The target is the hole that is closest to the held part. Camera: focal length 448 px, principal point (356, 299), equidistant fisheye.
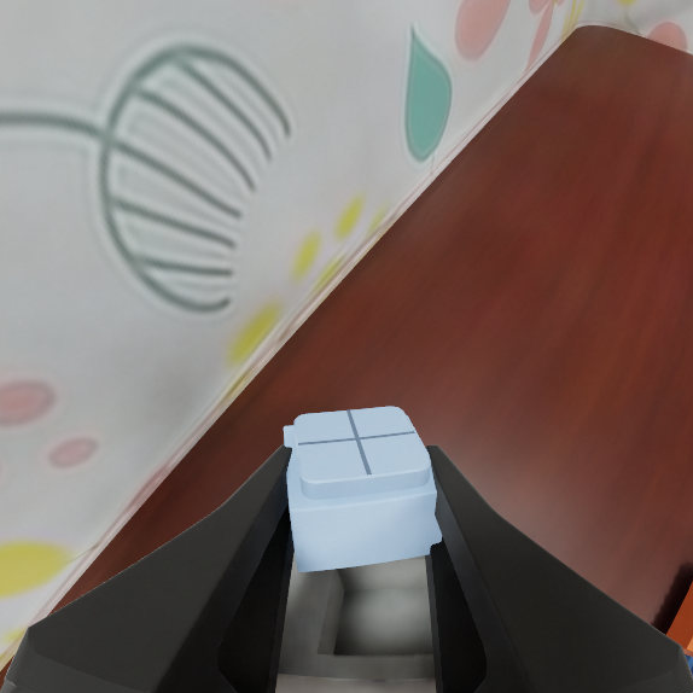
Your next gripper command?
Tilt the held part's rear end 10° to the left, pivoting on its leading end. Turn it 17° clockwise, as seen from its rear end. Move the held part 1.4 mm to the right and 8.9 mm nearer to the camera. Then guide it straight in.

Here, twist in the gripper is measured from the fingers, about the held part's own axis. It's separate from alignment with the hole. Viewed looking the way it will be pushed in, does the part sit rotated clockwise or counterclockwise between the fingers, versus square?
counterclockwise

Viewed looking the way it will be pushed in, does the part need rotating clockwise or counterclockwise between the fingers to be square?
clockwise

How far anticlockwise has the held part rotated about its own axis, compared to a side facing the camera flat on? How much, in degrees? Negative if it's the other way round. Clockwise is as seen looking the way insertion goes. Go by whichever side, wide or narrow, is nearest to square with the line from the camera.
+10

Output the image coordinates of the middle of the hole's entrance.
(386, 605)

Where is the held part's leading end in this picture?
(357, 517)

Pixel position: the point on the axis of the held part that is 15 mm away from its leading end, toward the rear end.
(357, 471)

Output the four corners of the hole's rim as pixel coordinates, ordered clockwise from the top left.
(335, 563), (446, 557), (449, 652), (316, 654)

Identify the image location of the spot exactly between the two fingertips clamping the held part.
(360, 463)

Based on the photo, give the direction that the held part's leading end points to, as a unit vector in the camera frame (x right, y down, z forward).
[0.01, 0.96, 0.28]

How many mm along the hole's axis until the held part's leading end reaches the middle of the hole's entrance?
27.6 mm

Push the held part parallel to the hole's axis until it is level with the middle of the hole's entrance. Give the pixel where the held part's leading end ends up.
(375, 583)

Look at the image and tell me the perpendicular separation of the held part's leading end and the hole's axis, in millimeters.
9.0 mm
